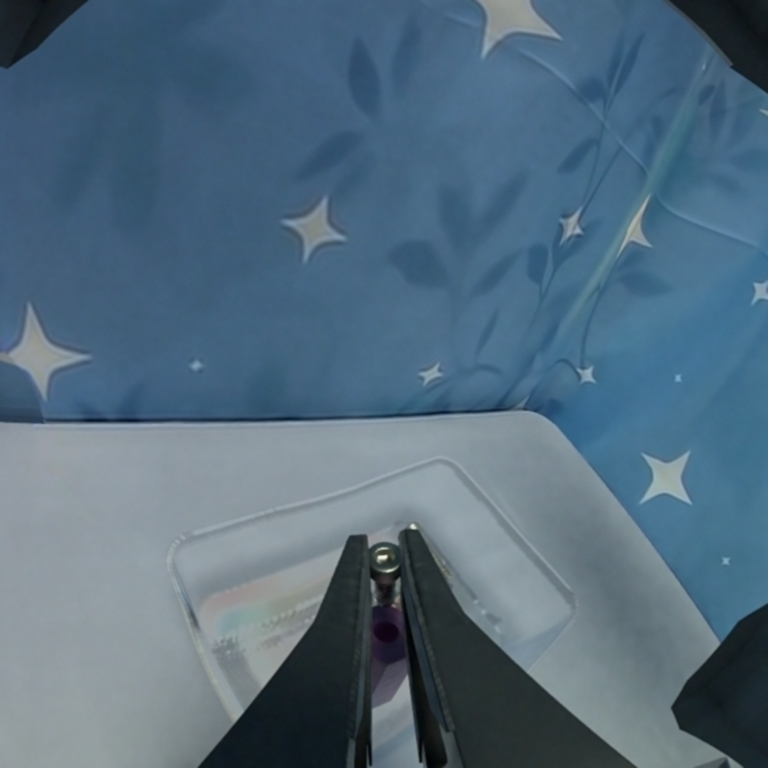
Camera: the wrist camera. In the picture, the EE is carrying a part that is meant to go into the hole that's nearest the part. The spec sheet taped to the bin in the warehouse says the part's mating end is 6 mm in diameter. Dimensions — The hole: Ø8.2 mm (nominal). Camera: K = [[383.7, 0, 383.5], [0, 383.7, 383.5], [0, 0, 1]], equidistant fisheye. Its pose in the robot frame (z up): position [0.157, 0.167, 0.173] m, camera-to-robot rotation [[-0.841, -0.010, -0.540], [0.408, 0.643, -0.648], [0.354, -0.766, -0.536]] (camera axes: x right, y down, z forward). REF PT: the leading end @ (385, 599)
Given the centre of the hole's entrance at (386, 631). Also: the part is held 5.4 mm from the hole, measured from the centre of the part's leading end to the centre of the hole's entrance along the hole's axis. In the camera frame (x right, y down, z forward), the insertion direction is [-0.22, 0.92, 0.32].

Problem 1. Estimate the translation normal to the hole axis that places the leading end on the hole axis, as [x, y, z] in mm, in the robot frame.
[3.1, 7.9, 2.5]
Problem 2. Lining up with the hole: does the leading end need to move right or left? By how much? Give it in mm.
Right, 3.9 mm
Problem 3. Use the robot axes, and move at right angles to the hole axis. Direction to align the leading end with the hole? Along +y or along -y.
+y
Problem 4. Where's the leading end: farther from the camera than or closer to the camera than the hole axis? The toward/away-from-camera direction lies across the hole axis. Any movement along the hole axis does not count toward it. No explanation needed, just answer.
Farther
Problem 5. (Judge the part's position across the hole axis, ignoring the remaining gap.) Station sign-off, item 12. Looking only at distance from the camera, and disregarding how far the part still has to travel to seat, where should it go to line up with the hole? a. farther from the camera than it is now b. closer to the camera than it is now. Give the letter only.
b
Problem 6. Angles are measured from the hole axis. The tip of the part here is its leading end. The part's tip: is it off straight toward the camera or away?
Away, by 17°.
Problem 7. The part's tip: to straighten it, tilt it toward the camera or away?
Toward, by 17°.
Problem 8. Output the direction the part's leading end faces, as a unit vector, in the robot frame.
[-0.31, 0.19, -0.93]
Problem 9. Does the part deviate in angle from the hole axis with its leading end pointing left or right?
Right
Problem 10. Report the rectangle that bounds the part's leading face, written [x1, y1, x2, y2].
[375, 591, 395, 608]
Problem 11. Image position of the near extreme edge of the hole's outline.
(382, 641)
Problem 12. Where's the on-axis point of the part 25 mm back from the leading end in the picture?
(384, 560)
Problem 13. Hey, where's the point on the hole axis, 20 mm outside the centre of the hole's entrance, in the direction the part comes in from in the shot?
(402, 592)
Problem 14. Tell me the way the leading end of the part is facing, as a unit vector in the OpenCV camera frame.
[0.01, 0.84, 0.55]
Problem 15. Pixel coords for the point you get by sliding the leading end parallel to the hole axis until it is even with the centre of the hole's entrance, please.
(381, 609)
